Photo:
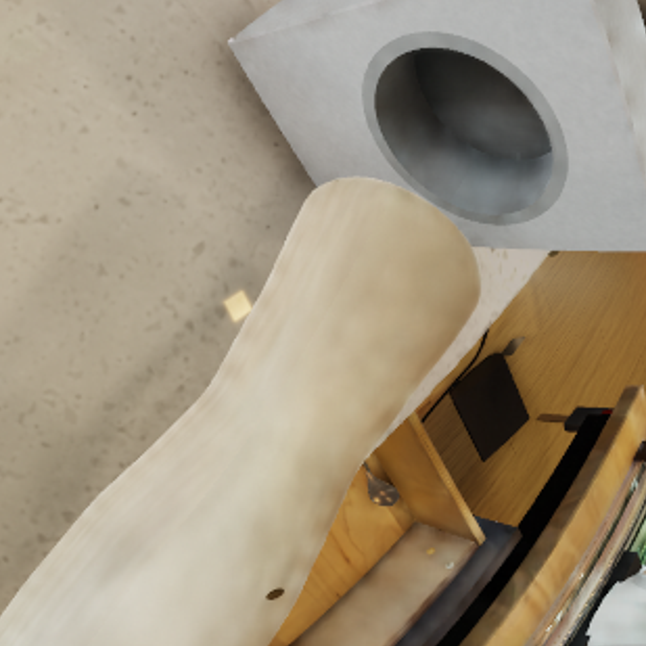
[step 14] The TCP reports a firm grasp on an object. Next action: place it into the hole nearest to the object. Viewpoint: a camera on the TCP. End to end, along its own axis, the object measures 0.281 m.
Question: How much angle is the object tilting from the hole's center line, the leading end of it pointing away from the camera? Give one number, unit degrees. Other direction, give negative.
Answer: 0
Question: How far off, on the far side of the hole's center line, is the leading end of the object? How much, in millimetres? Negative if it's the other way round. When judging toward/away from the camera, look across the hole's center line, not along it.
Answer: 16.9
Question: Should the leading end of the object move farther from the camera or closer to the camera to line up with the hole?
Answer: Closer
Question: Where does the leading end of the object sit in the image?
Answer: [400, 240]
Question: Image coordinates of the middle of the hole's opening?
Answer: [460, 139]
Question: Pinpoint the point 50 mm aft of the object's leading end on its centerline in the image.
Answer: [280, 436]
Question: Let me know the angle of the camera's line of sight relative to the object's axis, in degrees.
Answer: 60 degrees
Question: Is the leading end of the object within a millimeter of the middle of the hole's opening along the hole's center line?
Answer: No
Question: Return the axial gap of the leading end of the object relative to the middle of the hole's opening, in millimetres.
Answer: 19.5 mm
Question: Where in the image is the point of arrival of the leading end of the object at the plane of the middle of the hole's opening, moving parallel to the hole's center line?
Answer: [438, 181]
